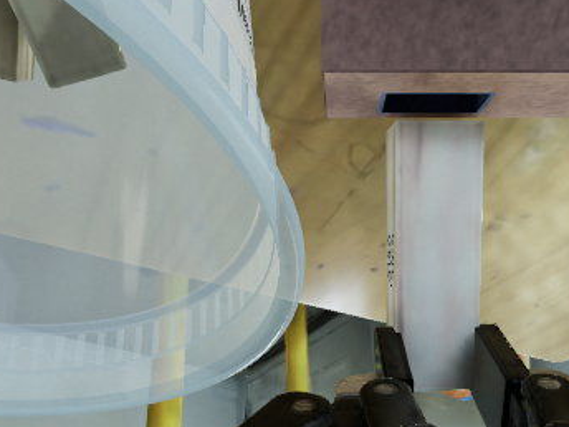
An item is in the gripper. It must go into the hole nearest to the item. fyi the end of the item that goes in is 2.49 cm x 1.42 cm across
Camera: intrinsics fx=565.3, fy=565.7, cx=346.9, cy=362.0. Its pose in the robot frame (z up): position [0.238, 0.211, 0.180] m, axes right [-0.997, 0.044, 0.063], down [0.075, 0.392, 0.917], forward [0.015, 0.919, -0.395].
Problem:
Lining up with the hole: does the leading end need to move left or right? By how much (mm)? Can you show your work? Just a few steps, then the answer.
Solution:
Leading end at (433, 125), hole at (433, 103)
Gap along the axis ≈ 3.4 mm
Pushed straight in, it lands at (433, 113)
Its miss has a component of 0.2 px right
Scale that way ≈ 3.71 px/mm
Offset = 0.2 / 3.71 = 0.1 mm
So: 0.1 mm left
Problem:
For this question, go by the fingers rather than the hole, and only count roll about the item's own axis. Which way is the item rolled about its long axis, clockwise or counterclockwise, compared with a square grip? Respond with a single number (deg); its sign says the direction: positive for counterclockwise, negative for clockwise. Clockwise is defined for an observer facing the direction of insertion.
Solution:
-7
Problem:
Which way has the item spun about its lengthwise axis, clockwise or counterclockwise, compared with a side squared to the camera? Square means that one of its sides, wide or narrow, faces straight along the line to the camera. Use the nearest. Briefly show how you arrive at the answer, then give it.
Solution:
Across its leading end, its midline runs from (390, 125) to (476, 126)
Square to the camera, that would run from (389, 128) to (479, 123)
So it's rolled about 16° clockwise
So: clockwise
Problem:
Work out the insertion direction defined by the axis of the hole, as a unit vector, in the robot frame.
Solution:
[-0.07, -0.51, -0.86]
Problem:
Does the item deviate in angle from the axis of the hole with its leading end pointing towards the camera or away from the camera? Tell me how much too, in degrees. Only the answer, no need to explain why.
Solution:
3° towards
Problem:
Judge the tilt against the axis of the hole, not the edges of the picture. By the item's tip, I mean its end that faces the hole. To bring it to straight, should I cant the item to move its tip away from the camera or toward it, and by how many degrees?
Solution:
Tip away from the camera, 3°
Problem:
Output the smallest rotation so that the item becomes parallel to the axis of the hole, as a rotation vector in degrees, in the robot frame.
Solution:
[3, 0, 0]
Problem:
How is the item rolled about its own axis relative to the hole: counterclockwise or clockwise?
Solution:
clockwise
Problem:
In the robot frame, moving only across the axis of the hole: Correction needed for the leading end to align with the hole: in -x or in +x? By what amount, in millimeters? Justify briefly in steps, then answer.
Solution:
Move right ≈ -0.1 mm, along [-0.99, -0.08, 0.13]
Move away from the camera ≈ -8.4 mm, along [-0.14, 0.86, -0.50]
x: -0.1 × -0.99 + -8.4 × -0.14 = 1.3 mm
So: 1.3 mm +x
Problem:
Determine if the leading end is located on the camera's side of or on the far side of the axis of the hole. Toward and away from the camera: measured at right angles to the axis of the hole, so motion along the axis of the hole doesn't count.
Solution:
far side
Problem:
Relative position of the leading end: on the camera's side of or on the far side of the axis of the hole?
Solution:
far side
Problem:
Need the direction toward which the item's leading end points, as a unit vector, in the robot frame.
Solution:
[-0.06, -0.55, -0.84]
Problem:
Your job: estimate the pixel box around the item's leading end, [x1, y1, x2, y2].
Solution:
[385, 118, 485, 132]
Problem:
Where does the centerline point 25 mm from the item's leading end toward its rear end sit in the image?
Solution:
(432, 217)
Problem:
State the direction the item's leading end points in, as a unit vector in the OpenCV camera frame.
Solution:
[-0.02, -0.98, -0.17]
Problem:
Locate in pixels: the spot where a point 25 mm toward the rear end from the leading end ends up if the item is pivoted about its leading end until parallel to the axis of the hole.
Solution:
(432, 217)
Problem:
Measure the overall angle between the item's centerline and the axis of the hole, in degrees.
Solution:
3
